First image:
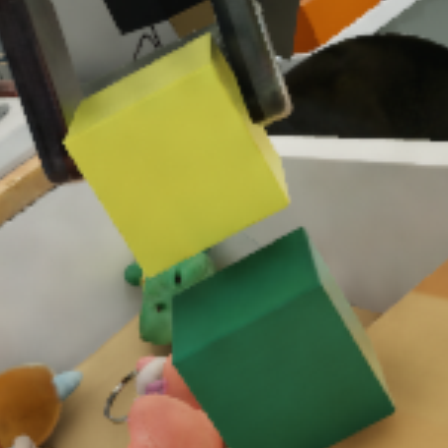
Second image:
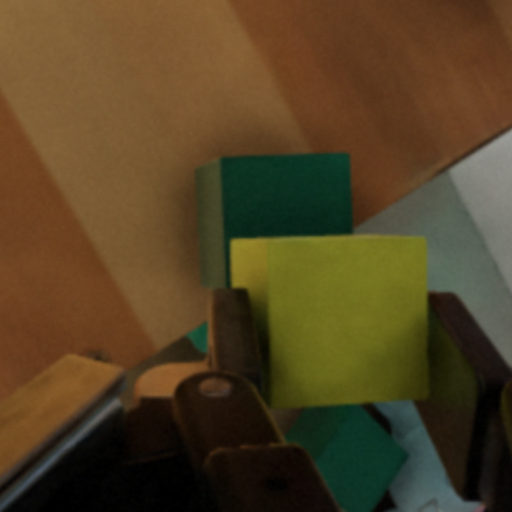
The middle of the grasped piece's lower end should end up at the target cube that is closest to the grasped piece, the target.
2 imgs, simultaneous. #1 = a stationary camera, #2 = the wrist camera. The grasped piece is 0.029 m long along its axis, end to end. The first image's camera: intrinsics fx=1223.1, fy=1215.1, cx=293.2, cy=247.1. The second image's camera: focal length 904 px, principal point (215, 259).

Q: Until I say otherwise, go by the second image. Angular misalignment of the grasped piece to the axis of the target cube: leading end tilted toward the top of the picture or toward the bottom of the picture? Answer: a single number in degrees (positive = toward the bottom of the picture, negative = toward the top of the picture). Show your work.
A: Leading end at (300, 306)
20 mm back along its center line: (332, 316)
If it were straight, that would be at (334, 314)
The difference has a component of 2.2 px toward the bottom of the picture
At about 5.46 px/mm, that's 2.2 / 5.46 = 0.4 mm
Its rear end leans asin(0.4 / 20) = 1° that way, so its leading end points toward the top of the picture
Answer: -1

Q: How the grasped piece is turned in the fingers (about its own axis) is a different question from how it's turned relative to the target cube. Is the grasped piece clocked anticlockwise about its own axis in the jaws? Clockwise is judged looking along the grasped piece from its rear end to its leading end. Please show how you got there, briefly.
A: Across its leading end, its midline runs from (299, 236) to (302, 376)
Square in the fingers, that would run from (302, 236) to (299, 376)
So it's rolled about 2° anticlockwise
Answer: Yes

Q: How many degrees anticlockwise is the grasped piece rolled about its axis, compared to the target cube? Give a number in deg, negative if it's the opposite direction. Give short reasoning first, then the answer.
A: Across its leading end, its midline runs from (299, 236) to (302, 376)
Matched to the target cube, that would run from (297, 236) to (303, 376)
So it's rolled about 1° clockwise
Answer: -1

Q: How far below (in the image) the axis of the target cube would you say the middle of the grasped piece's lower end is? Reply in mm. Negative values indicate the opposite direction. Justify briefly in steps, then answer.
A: Leading end at (300, 306), target cube at (289, 222)
Gap along the axis ≈ 8.3 mm
Pushed straight on, it lands at (288, 304)
Its miss has a component of 81.7 px toward the bottom of the picture
Scale that way ≈ 4.68 px/mm
Offset = 81.7 / 4.68 = 17.5 mm
Answer: 17.5
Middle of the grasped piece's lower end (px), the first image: (218, 217)
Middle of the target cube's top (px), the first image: (240, 289)
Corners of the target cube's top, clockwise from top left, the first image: (169, 296), (302, 223), (321, 282), (169, 364)
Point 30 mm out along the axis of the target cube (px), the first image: (153, 151)
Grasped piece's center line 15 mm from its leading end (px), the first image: (179, 150)
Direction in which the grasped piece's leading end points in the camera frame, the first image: [0.46, 0.82, 0.34]
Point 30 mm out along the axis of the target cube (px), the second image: (338, 218)
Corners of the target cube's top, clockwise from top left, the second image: (219, 155), (351, 151), (357, 286), (226, 295)
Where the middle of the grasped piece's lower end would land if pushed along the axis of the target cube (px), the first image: (240, 252)
